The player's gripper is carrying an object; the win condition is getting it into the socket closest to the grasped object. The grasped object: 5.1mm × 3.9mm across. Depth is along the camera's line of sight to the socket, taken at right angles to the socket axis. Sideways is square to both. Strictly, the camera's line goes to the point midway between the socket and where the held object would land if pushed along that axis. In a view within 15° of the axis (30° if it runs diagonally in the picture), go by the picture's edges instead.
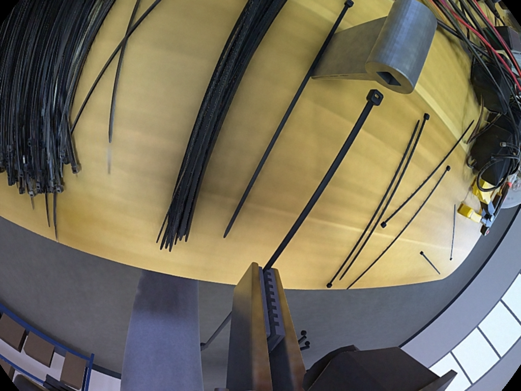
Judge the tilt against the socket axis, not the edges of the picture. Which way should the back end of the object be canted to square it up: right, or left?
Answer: It should be canted right.

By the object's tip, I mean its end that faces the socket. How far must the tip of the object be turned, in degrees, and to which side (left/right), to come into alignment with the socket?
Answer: 2 degrees, left

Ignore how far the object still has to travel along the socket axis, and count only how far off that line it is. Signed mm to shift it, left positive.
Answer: -2 mm

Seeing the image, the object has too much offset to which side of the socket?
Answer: The left

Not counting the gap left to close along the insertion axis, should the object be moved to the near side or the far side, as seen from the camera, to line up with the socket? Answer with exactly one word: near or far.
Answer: near

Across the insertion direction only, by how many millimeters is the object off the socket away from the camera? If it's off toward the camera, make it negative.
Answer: +4 mm

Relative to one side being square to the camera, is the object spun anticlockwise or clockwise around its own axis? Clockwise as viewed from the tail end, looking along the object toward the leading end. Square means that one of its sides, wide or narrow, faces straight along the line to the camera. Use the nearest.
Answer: Clockwise

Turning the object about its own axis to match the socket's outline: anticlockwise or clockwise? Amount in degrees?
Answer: Can't tell exactly from this view: somewhere between 20° clockwise and 16° anticlockwise. I'd look again from closer, or from another side.

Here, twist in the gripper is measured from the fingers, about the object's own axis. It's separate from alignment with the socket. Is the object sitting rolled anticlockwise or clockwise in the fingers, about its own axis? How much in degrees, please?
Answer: Unclear from this view: probably between 20° clockwise and 16° anticlockwise. A closer look or another angle would help.
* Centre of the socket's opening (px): (388, 78)
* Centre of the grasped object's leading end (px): (377, 92)
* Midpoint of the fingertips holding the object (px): (255, 280)
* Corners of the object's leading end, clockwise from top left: (370, 88), (376, 88), (384, 95), (379, 95)
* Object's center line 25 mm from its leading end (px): (348, 144)
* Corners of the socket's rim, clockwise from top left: (375, 71), (388, 71), (402, 86), (388, 84)
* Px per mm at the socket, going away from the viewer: 1.0
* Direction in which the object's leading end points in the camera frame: [0.46, -0.82, -0.34]
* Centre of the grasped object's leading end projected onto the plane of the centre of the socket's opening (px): (383, 79)
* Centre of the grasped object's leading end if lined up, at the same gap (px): (382, 91)
